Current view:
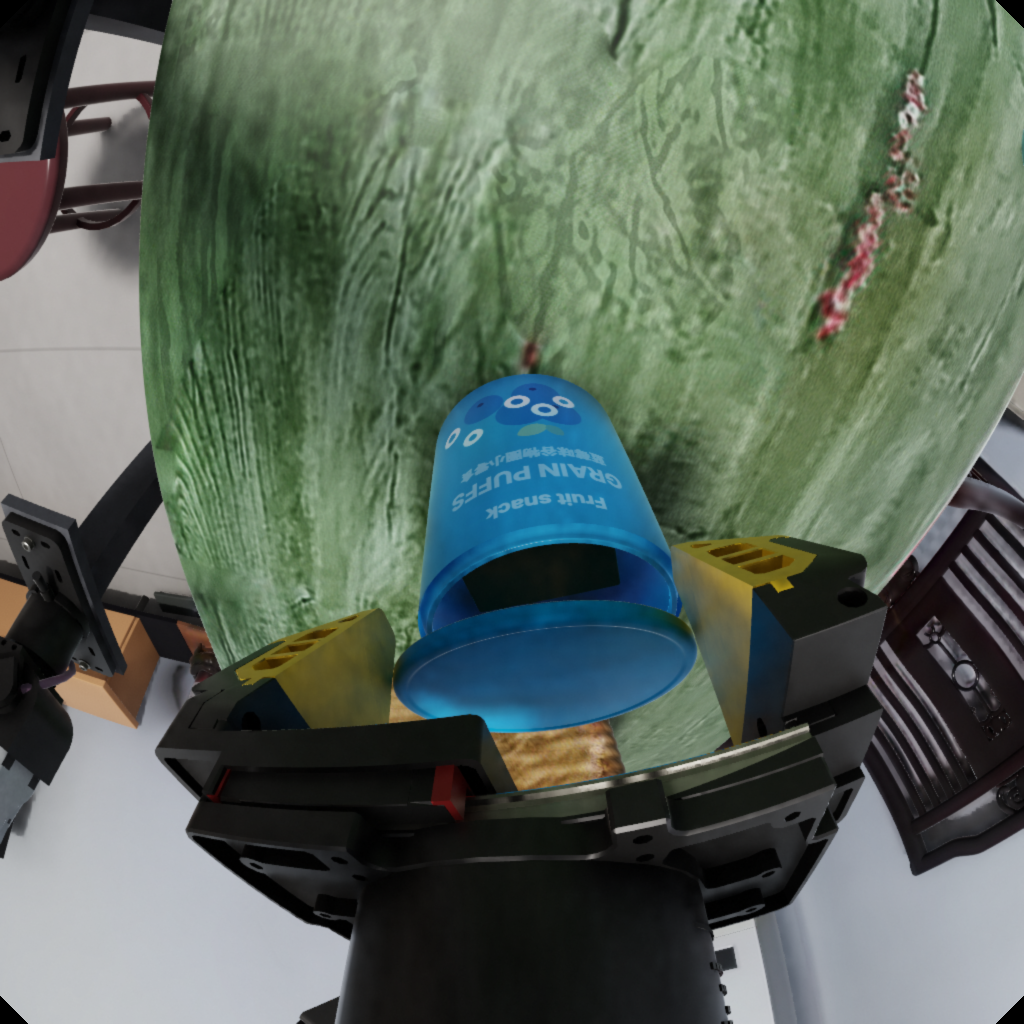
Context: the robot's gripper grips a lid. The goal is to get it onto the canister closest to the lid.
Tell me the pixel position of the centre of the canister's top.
(554, 632)

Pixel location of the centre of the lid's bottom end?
(546, 677)

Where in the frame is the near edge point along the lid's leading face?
(532, 602)

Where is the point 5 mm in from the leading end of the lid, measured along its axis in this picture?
(548, 690)

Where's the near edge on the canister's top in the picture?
(543, 540)

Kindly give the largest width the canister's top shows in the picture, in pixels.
252

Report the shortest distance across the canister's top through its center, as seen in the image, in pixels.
153

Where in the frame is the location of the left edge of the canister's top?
(430, 647)

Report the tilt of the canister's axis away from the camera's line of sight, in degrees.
54

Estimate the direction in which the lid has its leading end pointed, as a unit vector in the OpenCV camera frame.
[-0.07, -0.75, 0.66]

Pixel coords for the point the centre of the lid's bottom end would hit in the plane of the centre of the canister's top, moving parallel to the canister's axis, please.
(541, 637)

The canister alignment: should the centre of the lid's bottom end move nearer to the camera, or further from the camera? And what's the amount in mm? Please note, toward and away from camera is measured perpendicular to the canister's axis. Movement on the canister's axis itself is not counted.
2 mm nearer

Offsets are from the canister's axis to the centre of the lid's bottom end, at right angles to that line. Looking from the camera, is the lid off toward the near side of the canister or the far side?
Far side

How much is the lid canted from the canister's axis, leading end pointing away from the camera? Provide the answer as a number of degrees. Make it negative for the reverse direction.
-9
